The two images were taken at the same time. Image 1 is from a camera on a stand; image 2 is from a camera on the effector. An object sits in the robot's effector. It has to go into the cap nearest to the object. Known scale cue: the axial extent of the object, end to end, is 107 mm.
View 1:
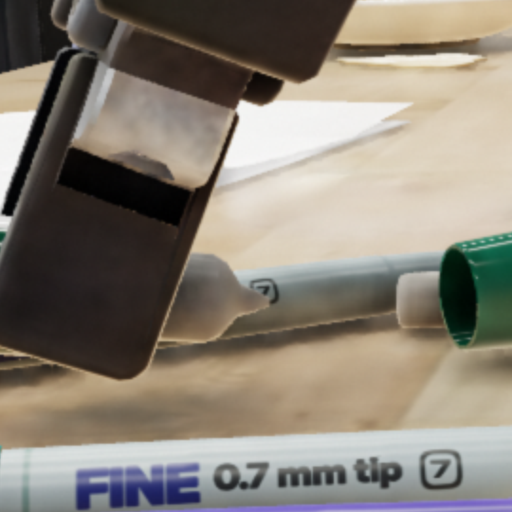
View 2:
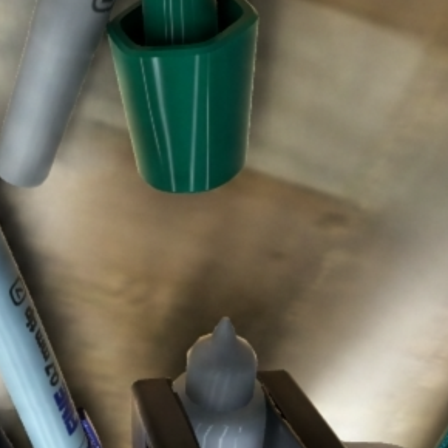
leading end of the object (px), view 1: (269, 302)
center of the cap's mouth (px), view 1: (458, 296)
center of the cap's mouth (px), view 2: (191, 162)
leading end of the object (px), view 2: (225, 318)
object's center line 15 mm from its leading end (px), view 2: (217, 390)
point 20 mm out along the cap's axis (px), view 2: (197, 268)
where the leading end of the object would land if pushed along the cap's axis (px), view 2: (221, 169)
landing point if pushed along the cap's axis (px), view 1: (467, 280)
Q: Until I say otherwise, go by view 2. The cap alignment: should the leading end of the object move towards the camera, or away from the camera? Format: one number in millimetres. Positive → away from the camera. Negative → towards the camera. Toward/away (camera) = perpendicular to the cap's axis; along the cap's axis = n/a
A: 2.4
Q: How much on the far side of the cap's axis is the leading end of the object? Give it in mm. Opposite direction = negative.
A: -2.4
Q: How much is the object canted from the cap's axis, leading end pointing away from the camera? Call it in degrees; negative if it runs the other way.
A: 10.9
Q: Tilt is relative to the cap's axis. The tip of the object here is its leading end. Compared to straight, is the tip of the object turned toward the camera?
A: No
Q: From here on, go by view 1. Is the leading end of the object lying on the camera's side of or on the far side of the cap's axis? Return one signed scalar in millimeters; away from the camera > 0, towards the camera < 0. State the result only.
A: -4.3
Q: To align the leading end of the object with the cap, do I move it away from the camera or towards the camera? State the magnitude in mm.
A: 4.3 mm away
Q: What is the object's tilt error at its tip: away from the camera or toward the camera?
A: The tip is off by 6.5° toward the camera.
